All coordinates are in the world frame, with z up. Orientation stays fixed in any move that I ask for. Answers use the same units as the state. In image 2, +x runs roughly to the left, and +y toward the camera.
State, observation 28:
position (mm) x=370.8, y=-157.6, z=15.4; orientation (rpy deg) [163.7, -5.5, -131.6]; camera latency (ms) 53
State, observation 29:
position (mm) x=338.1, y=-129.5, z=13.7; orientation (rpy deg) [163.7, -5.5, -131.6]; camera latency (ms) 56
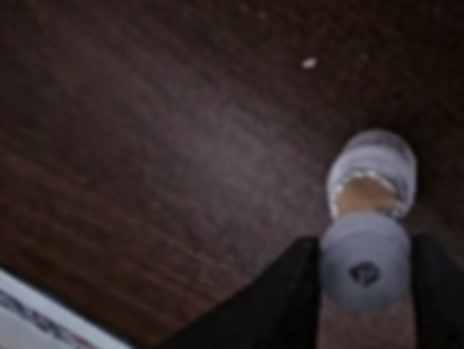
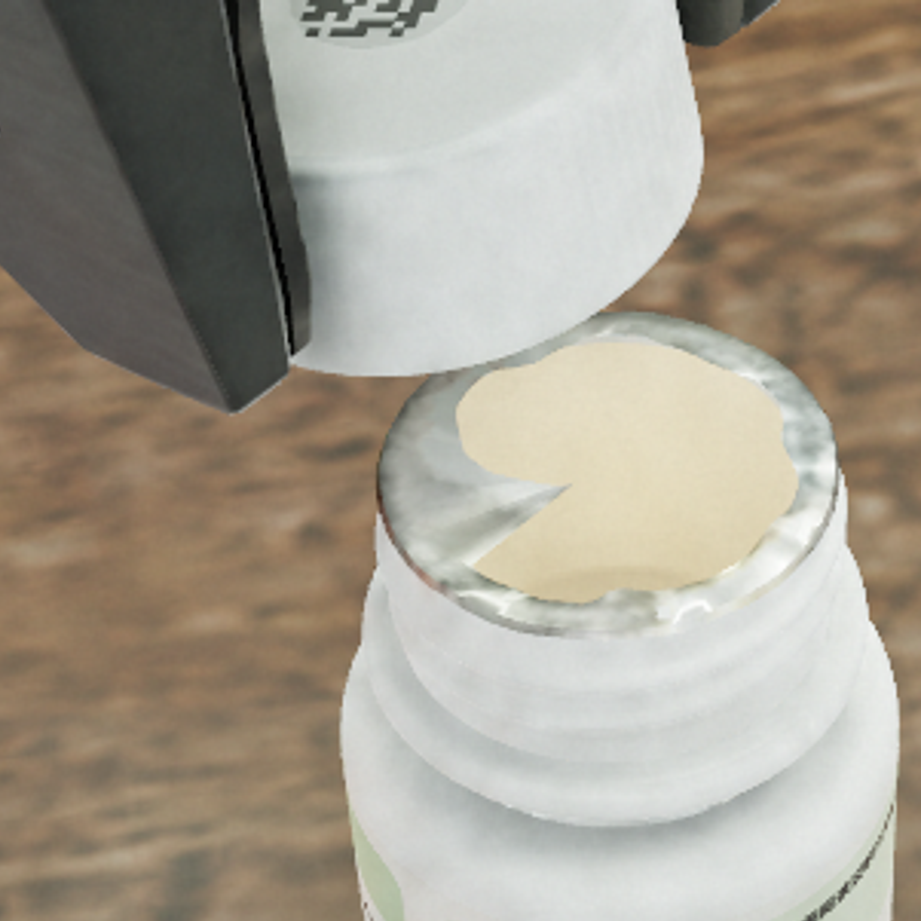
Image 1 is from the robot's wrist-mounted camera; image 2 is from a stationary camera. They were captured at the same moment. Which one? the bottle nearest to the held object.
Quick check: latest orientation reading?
[163.7, -5.5, -131.6]
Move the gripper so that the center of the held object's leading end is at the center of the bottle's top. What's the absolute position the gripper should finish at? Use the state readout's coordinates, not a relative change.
x=329.8, y=-123.9, z=1.7
